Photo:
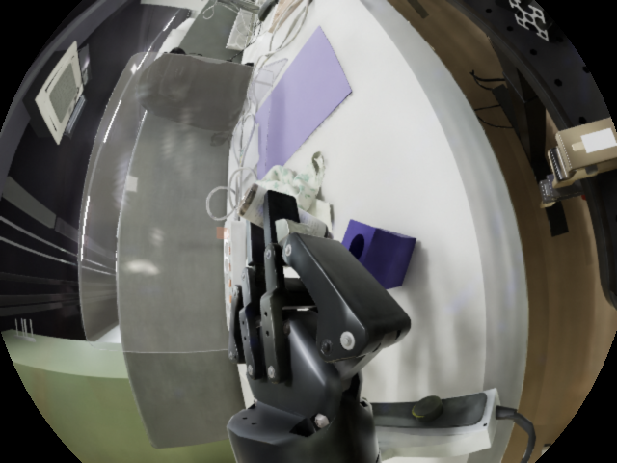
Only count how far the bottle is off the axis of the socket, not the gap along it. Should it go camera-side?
No.
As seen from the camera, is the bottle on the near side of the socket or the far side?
near
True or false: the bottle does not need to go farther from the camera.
False
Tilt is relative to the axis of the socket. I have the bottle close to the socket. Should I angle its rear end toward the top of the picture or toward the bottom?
Bottom
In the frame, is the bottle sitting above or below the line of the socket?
Below
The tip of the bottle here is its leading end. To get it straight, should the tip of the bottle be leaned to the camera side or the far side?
Lean it 11° to the camera side.
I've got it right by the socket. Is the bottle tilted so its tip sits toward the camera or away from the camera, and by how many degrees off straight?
Tip away from the camera, 11°
